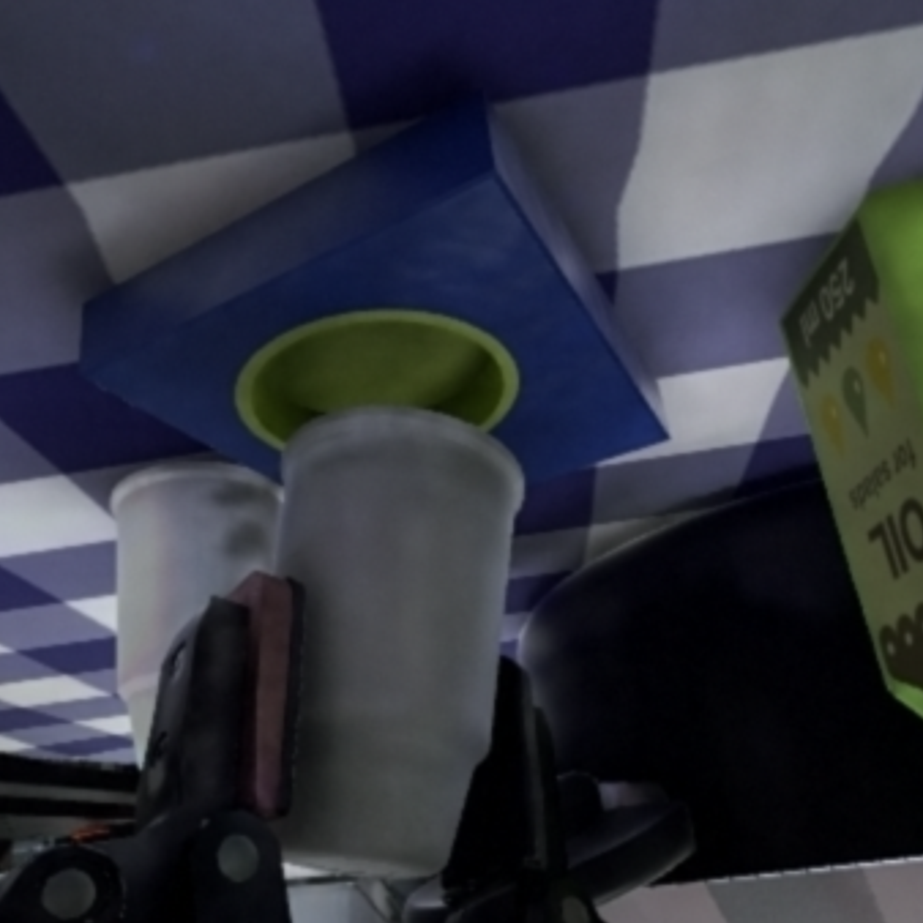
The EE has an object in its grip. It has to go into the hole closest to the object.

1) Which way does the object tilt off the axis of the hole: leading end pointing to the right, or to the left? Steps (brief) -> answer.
Leading end at (403, 478)
50 mm back along its center line: (369, 738)
If it were straight, that would be at (429, 743)
The difference has a component of 58.3 px to the left
At about 6.07 px/mm, that's 58.3 / 6.07 = 9.6 mm
Its back end leans asin(9.6 / 50) = 11° that way, so its leading end points to the right
So: right
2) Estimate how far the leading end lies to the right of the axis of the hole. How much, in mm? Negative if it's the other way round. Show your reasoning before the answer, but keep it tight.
Leading end at (403, 478), hole at (379, 399)
Gap along the axis ≈ 14.2 mm
Pushed straight in, it lands at (397, 413)
Its miss has a component of 16.3 px to the right
Scale that way ≈ 5.19 px/mm
Offset = 16.3 / 5.19 = 3.1 mm
So: +3.1
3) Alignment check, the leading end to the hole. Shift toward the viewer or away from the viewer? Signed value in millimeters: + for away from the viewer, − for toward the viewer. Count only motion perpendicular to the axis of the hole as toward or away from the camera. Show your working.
Leading end at (403, 478), hole at (379, 399)
Gap along the axis ≈ 14.2 mm
Pushed straight in, it lands at (397, 413)
Its miss has a component of 15.2 px away from the viewer
Scale that way ≈ 2.77 px/mm
Offset = 15.2 / 2.77 = 5.5 mm
So: -5.5
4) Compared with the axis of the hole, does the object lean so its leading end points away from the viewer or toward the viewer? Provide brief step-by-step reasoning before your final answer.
If it were straight, the object would be seen about 63° from end-on
It's seen about 58° from end-on
Its back end leans 63 - 58 = 5° toward the viewer, so its leading end points away from the viewer
So: away
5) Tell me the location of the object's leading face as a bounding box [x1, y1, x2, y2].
[282, 404, 524, 535]
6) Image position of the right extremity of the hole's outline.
(503, 389)
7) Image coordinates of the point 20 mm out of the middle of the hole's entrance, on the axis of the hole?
(387, 494)
